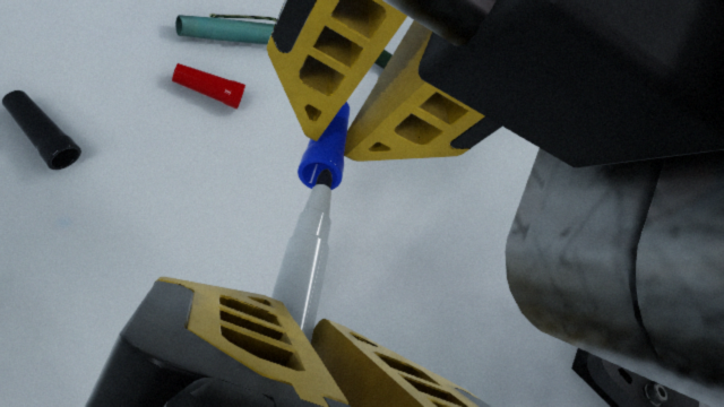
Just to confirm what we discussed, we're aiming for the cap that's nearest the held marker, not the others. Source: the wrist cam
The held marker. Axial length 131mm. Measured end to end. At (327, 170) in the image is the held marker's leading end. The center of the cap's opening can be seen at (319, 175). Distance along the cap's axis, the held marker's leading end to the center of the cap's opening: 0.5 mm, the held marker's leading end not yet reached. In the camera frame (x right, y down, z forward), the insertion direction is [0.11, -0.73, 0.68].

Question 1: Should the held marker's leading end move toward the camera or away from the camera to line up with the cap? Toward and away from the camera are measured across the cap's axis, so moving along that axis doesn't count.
Away
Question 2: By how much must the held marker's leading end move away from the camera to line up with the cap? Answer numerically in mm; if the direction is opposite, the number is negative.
+3.7
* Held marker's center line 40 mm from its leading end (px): (299, 280)
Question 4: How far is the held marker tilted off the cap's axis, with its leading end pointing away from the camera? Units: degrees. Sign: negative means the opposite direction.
-1
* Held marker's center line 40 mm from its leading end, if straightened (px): (301, 279)
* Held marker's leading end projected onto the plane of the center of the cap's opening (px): (327, 168)
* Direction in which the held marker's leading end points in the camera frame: [0.12, -0.74, 0.66]
